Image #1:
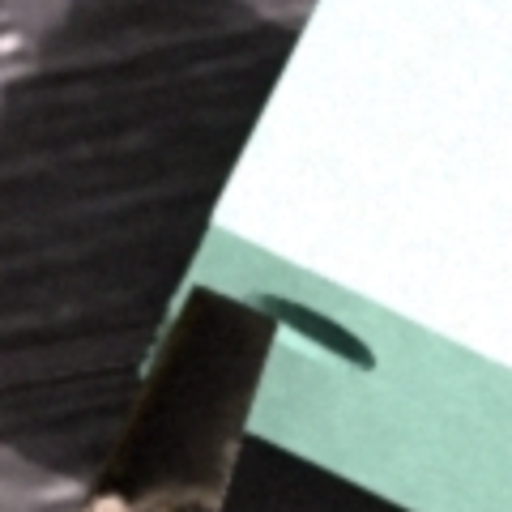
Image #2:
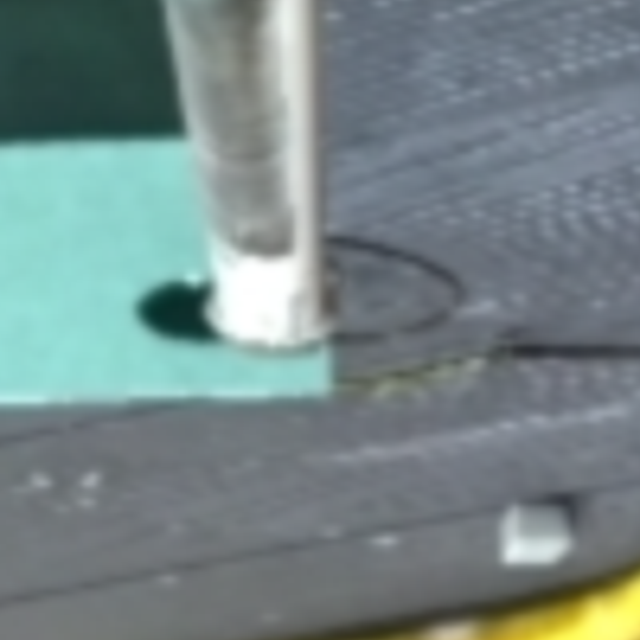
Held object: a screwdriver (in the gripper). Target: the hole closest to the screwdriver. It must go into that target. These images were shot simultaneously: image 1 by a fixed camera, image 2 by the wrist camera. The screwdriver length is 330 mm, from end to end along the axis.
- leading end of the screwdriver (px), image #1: [235, 303]
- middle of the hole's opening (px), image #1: [308, 332]
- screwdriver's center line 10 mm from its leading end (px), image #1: [186, 425]
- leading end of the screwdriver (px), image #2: [277, 351]
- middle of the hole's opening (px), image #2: [203, 310]
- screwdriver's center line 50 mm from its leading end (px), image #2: [268, 261]
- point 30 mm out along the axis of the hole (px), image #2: [219, 304]
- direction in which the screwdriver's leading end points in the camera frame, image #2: [0.06, 0.31, 0.95]
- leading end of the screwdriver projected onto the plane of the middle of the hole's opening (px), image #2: [275, 351]
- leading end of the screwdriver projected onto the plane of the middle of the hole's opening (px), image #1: [251, 271]
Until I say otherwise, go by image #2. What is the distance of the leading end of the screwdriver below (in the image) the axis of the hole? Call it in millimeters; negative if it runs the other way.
+2.9
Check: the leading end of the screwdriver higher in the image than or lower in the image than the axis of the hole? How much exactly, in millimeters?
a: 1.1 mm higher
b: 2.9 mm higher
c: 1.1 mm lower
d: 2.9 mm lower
d
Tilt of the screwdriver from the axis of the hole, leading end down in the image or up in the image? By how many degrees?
down, 6 deg
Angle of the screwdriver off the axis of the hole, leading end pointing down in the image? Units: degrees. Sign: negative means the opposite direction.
+6
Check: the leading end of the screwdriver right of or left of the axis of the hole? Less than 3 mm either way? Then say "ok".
right
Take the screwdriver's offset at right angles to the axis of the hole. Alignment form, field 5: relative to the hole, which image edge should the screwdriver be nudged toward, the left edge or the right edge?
Left edge
